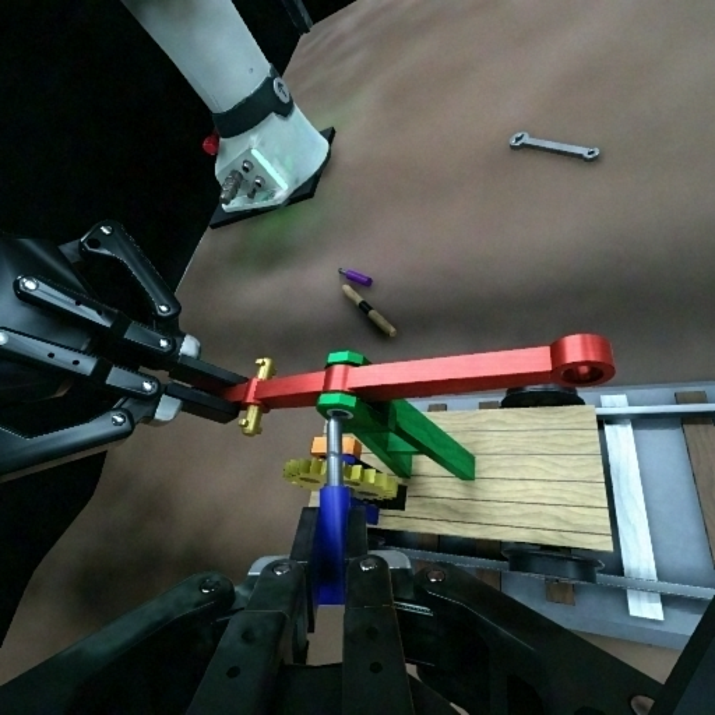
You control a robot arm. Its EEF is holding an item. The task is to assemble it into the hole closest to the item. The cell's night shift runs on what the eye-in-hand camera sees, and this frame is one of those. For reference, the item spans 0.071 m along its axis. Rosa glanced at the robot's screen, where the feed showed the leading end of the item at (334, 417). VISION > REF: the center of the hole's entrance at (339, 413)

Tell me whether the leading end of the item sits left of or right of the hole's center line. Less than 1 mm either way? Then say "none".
left

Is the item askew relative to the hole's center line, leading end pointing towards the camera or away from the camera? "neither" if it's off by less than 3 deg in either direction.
away

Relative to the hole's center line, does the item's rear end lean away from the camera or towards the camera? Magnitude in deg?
towards, 5 deg

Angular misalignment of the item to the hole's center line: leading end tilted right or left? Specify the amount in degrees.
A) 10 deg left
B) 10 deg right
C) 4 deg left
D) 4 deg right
A

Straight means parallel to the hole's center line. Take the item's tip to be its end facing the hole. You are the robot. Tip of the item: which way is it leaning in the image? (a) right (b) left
b

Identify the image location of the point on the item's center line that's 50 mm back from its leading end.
(335, 539)

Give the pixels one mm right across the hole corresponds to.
2.3

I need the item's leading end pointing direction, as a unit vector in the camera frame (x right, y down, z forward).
[-0.04, -0.85, 0.53]

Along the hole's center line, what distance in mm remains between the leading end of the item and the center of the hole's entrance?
1.5 mm

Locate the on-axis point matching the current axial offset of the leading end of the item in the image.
(339, 416)

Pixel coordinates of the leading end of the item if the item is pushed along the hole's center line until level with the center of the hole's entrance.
(335, 414)

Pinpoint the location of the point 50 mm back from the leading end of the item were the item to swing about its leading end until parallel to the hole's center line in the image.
(311, 538)
